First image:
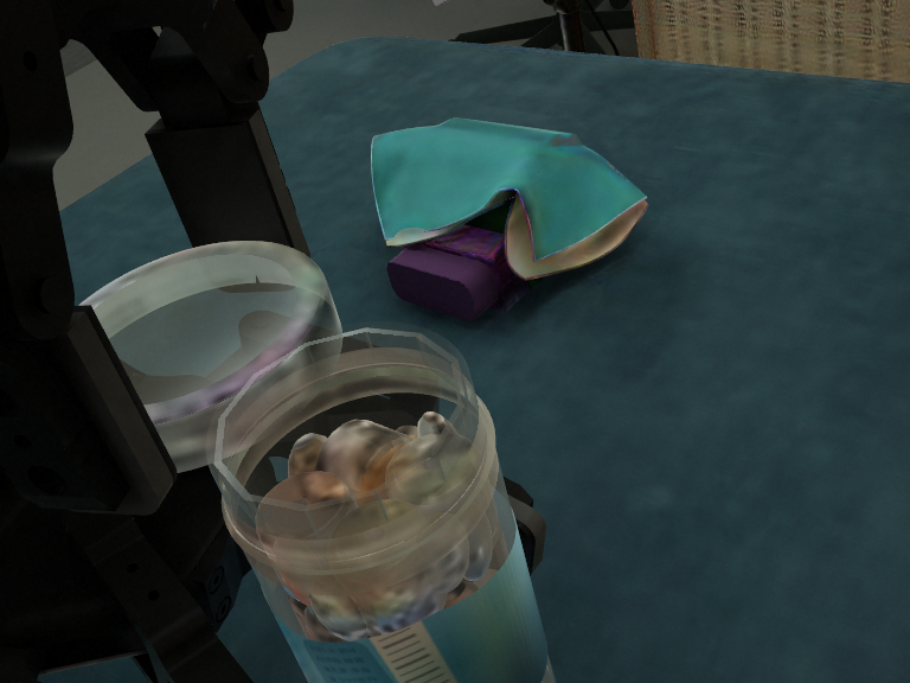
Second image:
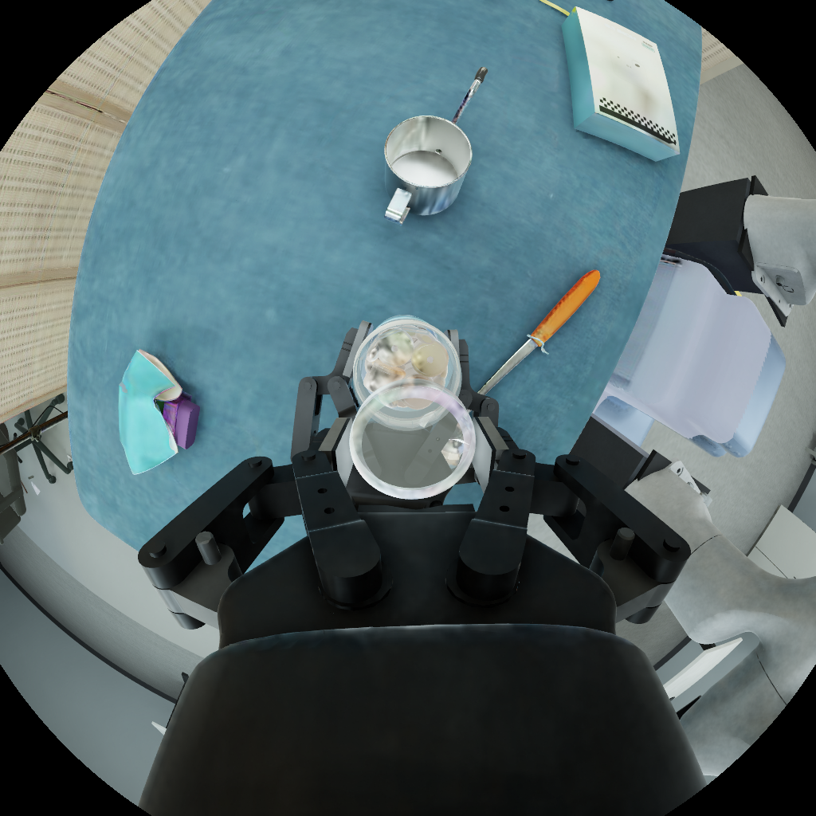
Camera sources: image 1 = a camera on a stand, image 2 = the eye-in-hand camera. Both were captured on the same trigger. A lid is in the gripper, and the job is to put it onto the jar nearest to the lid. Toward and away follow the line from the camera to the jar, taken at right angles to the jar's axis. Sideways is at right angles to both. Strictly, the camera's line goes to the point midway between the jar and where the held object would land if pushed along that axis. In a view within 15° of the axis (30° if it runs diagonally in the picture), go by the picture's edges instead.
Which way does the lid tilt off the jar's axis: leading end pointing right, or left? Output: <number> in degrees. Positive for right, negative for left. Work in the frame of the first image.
0
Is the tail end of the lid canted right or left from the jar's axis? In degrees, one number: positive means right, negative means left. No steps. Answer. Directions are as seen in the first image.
0
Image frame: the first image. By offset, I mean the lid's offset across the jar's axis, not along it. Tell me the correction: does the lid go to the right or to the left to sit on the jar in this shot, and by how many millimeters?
To the right, 20.1 millimeters
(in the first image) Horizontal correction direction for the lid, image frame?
right
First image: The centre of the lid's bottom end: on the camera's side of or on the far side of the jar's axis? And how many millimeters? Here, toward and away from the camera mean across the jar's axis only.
far side, 13.6 mm
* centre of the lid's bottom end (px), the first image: (199,369)
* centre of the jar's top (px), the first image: (336,412)
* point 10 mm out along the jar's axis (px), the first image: (321,371)
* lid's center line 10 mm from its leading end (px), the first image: (180,328)
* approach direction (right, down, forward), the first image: [0.22, 0.77, 0.60]
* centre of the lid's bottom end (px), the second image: (412,437)
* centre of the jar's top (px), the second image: (409,379)
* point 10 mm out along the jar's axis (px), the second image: (409,385)
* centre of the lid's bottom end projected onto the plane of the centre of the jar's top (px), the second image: (411,427)
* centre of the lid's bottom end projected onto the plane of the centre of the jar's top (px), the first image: (221,415)
